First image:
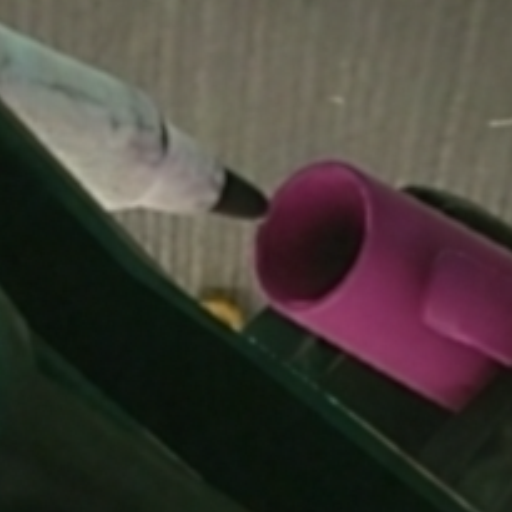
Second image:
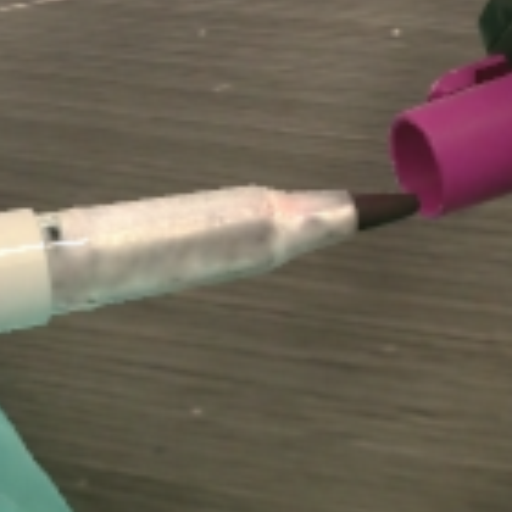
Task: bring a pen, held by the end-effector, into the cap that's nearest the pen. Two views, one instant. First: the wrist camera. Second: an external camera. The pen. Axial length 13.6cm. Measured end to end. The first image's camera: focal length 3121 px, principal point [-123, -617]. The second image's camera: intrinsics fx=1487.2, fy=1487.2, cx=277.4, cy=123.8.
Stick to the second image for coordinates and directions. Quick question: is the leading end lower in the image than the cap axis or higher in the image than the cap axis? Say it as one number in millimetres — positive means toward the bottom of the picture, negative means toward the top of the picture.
3.3
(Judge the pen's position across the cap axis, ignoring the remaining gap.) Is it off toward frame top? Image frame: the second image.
No
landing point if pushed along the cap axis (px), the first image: [278, 217]
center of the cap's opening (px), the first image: [311, 234]
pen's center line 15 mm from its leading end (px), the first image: [127, 153]
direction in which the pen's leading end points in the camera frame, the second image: [0.93, -0.13, 0.34]
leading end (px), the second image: [419, 202]
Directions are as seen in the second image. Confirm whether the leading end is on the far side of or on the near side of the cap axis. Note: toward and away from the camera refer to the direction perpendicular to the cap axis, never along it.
near side
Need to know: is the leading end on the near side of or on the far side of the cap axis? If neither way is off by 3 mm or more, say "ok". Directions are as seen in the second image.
ok
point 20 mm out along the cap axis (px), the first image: [109, 119]
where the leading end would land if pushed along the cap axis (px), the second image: [433, 197]
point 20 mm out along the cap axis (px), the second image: [226, 233]
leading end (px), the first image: [264, 210]
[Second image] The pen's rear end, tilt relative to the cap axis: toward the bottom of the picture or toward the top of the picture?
up
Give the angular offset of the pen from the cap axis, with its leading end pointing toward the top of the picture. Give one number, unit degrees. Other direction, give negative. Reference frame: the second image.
-9
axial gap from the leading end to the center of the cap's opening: 1.5 mm
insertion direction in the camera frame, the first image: [0.71, 0.50, 0.49]
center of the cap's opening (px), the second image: [415, 167]
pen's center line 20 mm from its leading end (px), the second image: [219, 235]
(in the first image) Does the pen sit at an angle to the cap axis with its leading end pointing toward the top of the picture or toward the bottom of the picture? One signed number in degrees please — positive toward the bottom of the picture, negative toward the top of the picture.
-5
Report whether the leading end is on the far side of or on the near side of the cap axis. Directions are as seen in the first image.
far side
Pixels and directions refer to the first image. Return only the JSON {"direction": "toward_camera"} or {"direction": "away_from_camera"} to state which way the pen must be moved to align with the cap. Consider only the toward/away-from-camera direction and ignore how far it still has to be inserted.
{"direction": "toward_camera"}
